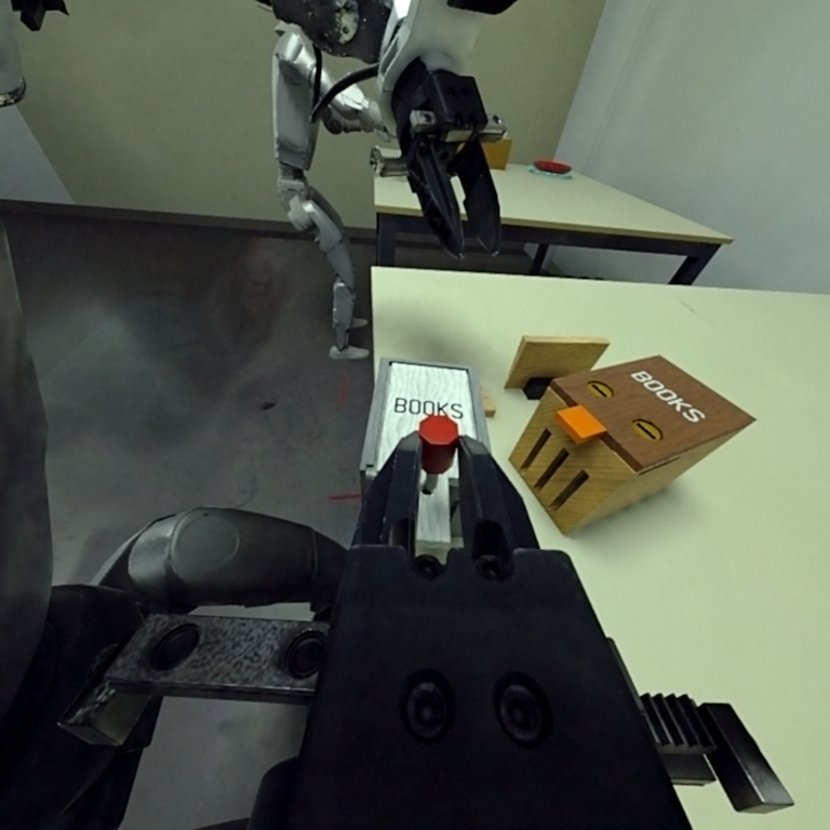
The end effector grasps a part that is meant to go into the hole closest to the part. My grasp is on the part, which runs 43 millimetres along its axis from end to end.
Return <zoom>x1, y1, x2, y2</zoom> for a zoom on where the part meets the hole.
<zoom>390, 450, 500, 560</zoom>
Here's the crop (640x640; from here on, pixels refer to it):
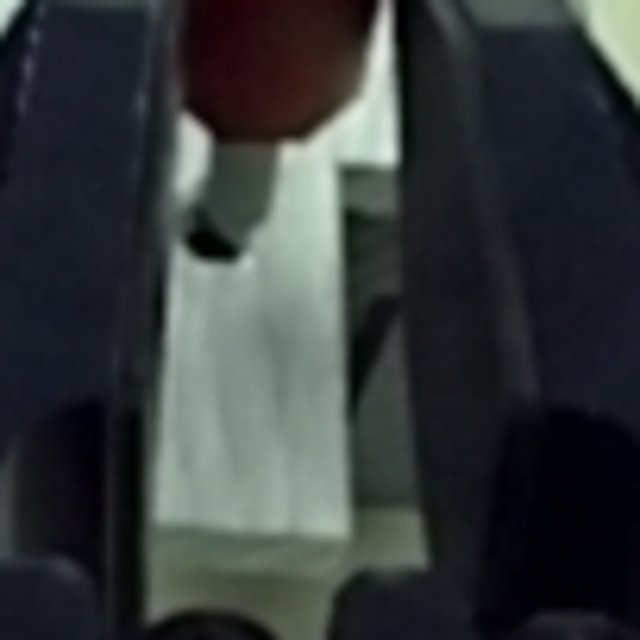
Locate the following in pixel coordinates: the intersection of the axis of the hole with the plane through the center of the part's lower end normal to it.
(237, 152)
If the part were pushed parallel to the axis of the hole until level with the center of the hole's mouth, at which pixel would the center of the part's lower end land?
(215, 294)
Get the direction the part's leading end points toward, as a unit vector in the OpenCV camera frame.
[-0.04, 0.70, 0.72]
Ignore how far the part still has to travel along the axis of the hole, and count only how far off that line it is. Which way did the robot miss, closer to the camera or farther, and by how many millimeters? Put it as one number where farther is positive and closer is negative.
-6.8 mm
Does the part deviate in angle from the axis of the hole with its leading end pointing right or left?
right
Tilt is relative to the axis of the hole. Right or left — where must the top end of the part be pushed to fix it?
It must be pushed to the right.
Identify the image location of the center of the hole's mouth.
(218, 224)
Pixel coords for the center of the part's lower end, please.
(234, 224)
